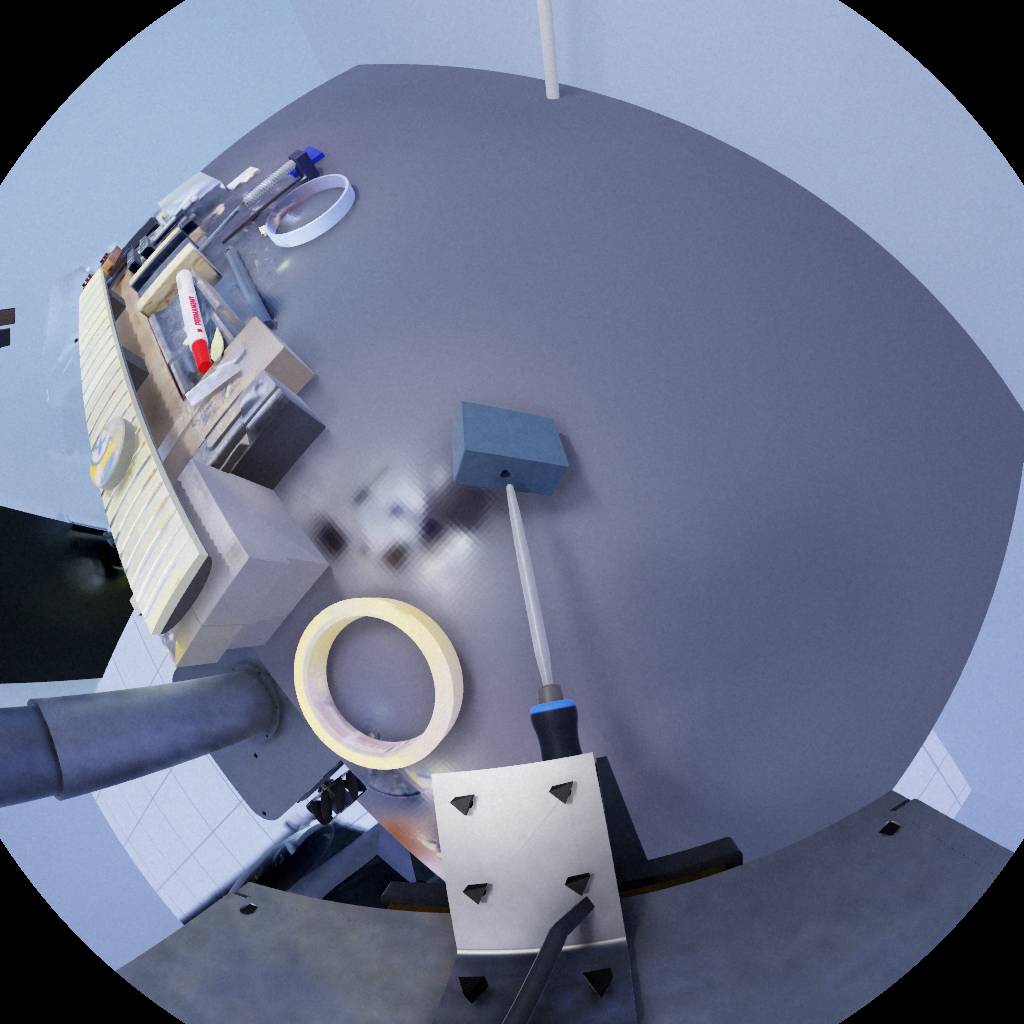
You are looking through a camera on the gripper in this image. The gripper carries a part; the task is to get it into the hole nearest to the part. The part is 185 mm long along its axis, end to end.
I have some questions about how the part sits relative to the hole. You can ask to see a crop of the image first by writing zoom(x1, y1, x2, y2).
zoom(440, 450, 550, 560)
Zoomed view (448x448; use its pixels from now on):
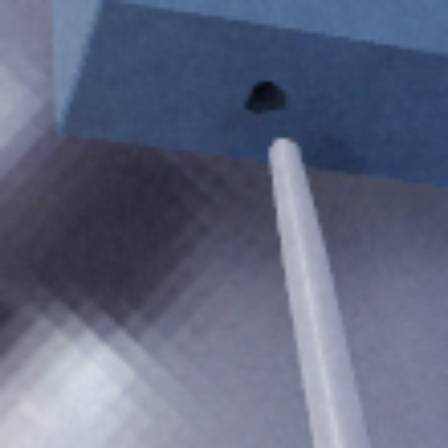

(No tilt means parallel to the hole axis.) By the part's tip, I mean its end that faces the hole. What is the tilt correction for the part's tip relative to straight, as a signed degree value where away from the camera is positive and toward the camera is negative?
+11°

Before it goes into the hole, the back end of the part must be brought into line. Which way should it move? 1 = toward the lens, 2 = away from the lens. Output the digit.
1

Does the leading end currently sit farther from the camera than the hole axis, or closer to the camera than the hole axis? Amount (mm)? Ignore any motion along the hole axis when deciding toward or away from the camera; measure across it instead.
closer, 0.6 mm
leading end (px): [281, 146]
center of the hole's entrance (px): [269, 98]
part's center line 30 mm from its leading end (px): [326, 377]
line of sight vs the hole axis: 45°
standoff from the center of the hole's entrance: 8.8 mm
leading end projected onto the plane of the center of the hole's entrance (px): [272, 94]
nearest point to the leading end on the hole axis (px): [278, 150]
